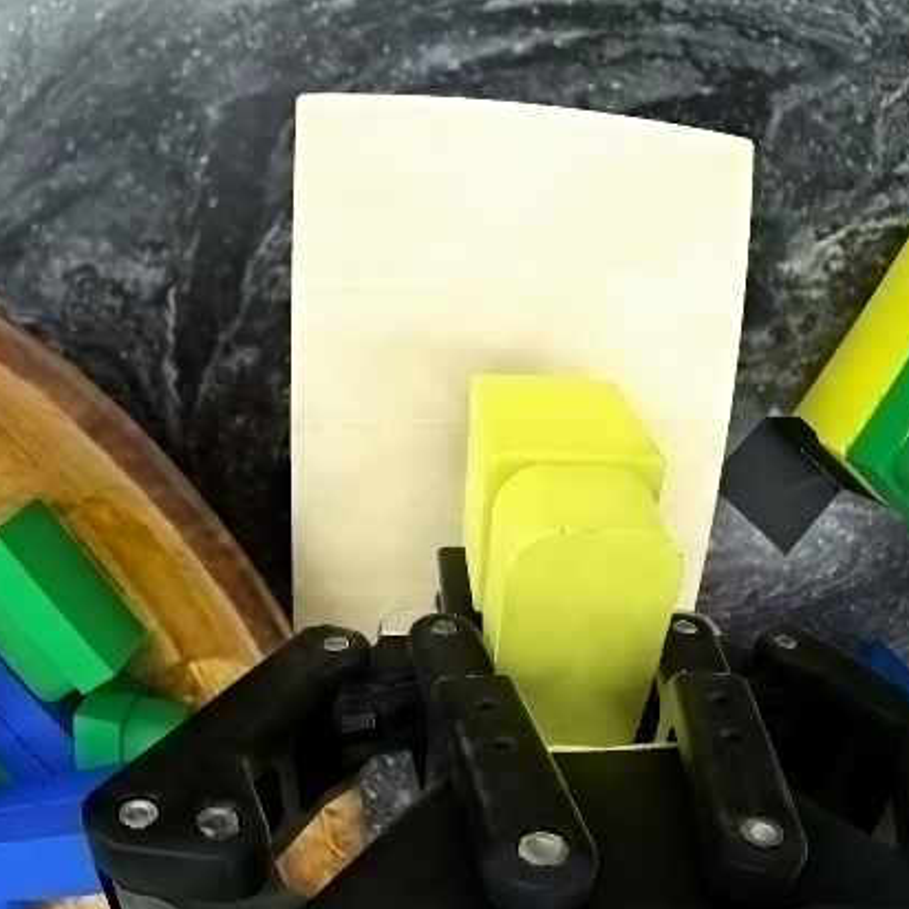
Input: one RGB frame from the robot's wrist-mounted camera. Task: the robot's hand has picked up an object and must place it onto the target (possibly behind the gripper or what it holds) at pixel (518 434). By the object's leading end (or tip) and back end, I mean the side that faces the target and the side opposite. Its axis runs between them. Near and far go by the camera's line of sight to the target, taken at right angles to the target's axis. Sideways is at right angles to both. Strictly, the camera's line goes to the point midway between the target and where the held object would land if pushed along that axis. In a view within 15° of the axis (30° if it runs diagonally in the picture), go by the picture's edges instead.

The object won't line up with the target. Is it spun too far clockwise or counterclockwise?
It's spun 2° too far counterclockwise.
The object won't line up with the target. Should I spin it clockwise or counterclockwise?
Spin it 2° clockwise.
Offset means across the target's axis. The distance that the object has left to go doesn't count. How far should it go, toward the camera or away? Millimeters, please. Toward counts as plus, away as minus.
+27 mm
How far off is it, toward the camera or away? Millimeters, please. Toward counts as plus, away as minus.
-27 mm
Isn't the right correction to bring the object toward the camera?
Yes
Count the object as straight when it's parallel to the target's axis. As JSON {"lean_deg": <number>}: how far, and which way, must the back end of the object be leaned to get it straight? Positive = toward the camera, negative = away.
{"lean_deg": 9}
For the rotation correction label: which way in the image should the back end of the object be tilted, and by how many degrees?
Right, 6°
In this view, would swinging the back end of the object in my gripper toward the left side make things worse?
Yes
